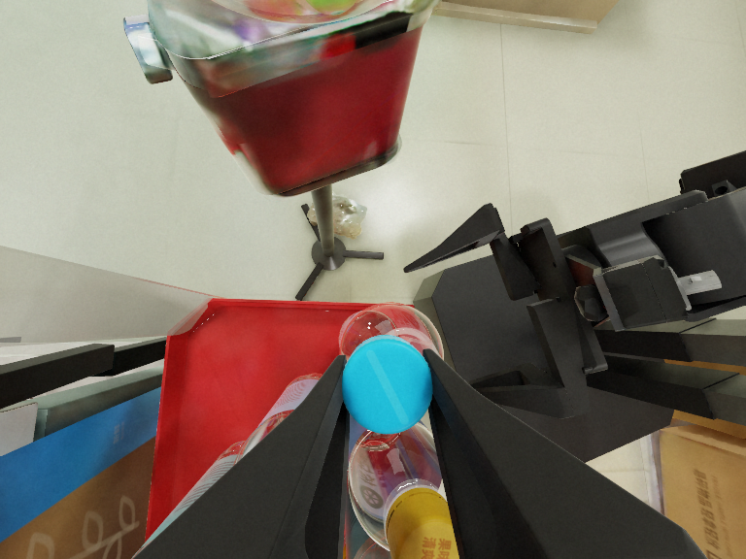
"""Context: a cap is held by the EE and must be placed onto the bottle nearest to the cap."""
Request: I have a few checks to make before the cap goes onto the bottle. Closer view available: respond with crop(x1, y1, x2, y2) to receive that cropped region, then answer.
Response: crop(260, 260, 470, 470)
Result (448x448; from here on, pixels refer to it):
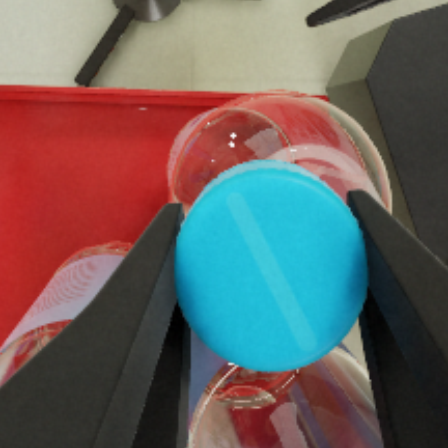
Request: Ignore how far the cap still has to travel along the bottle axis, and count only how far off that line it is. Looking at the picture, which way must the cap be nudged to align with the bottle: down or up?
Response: Up
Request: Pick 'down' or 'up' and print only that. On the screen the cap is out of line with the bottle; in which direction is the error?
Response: down
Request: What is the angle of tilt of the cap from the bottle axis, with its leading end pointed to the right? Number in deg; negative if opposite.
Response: 8
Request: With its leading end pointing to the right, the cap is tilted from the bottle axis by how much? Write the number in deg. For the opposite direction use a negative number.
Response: 8
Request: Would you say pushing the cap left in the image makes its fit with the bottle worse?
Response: Yes
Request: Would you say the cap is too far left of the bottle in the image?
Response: Yes
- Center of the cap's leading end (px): [267, 244]
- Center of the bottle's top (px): [332, 231]
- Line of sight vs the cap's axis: 10°
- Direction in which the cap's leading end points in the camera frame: [0.02, 0.14, 0.99]
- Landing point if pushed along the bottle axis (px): [262, 238]
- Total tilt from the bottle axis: 8°
